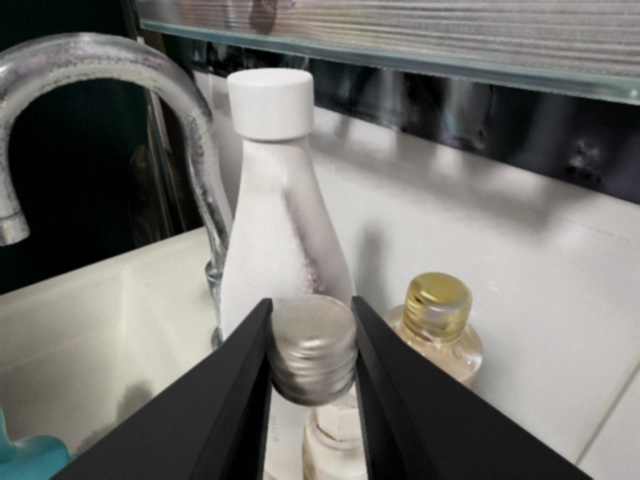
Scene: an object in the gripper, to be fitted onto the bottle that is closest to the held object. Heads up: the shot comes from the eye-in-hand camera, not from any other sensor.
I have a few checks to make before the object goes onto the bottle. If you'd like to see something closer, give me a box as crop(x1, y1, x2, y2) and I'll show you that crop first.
crop(230, 260, 450, 480)
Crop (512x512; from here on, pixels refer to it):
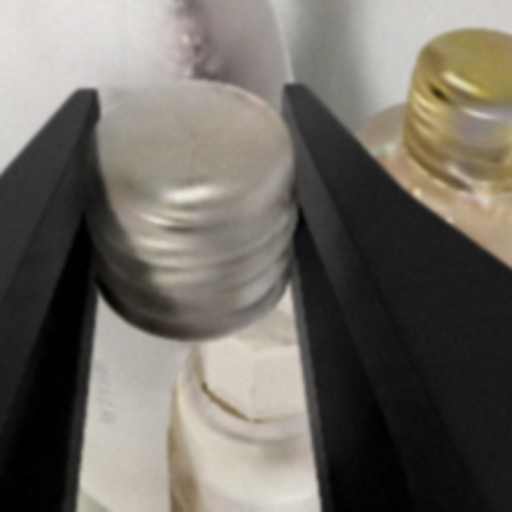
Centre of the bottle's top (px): (266, 295)
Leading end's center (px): (191, 251)
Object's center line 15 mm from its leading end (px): (192, 168)
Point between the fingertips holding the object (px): (191, 120)
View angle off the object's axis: 39°
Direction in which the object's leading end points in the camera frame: [-0.02, 0.85, 0.53]
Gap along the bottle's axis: 18.7 mm
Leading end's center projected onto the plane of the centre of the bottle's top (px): (193, 337)

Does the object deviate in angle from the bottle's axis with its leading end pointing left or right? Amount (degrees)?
Left, 1°

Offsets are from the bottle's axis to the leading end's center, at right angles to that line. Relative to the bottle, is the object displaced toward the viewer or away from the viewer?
Toward the viewer

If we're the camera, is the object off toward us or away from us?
toward us
